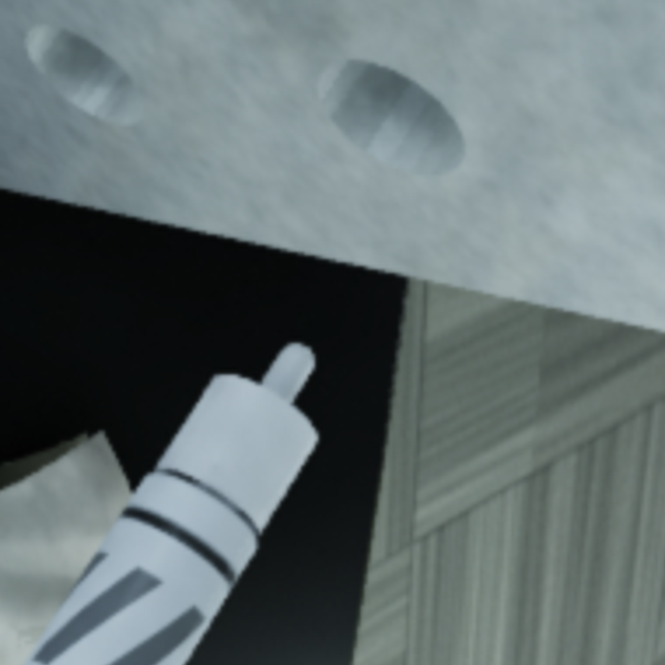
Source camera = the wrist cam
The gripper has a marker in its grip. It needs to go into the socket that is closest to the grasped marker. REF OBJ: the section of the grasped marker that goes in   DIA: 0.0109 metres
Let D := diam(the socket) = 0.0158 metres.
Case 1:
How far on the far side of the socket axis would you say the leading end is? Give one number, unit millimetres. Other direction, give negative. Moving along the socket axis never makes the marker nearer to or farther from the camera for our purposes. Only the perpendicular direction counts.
2
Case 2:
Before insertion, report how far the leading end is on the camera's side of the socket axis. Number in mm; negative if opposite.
-2
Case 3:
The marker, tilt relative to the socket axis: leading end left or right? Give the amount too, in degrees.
Left, 0.5°
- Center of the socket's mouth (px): (390, 119)
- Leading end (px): (305, 347)
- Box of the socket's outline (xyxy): [318, 59, 464, 175]
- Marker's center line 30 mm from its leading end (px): (133, 618)
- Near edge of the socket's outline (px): (413, 80)
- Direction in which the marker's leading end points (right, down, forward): [0.53, -0.80, 0.27]
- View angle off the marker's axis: 68.4°
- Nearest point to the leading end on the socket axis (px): (263, 309)
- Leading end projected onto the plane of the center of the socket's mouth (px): (428, 157)
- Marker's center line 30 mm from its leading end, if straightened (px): (131, 616)
